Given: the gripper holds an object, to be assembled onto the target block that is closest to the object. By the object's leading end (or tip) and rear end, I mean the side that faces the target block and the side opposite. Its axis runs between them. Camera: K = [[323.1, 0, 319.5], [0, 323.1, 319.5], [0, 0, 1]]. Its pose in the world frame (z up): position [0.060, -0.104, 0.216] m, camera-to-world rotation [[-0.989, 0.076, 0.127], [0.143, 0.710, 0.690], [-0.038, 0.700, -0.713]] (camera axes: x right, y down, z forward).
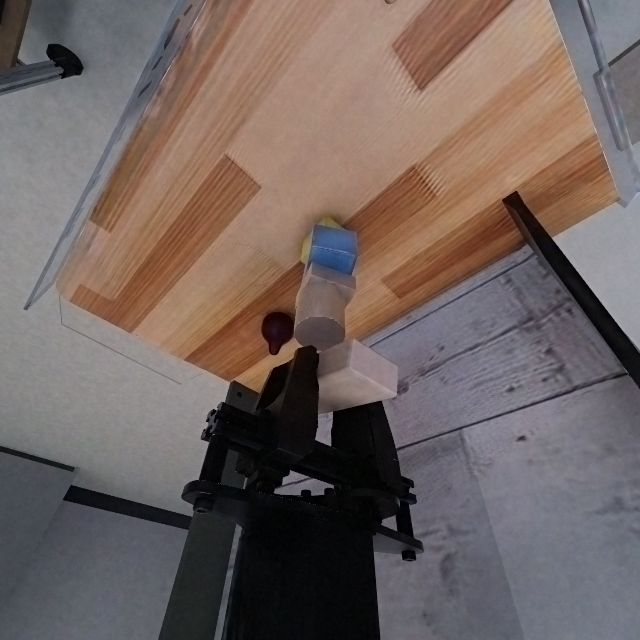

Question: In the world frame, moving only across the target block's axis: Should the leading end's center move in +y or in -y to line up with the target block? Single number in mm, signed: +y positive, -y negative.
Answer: 4.7

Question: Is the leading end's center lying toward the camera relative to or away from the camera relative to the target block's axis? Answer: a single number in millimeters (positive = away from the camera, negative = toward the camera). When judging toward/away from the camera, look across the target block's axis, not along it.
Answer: -5.8

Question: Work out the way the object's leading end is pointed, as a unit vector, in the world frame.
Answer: [-0.16, -0.16, -0.97]

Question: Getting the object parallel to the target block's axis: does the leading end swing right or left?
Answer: left

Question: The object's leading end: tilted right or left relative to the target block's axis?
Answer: right

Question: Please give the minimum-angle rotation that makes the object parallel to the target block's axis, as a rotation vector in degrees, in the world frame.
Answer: [9, -10, 0]

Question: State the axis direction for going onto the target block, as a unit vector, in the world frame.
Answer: [0.00, 0.00, -1.00]

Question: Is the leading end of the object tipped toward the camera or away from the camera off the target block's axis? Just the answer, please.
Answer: toward

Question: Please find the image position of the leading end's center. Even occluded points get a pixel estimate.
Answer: [330, 368]

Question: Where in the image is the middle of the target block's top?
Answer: [319, 334]

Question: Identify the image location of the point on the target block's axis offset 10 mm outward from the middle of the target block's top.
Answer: [318, 348]

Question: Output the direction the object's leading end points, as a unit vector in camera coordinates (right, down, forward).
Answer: [0.18, -0.81, 0.56]

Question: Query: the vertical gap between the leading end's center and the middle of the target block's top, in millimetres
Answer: 27.5 mm

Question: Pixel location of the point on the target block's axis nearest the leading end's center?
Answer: [317, 374]

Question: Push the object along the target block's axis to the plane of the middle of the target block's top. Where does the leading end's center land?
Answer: [331, 328]
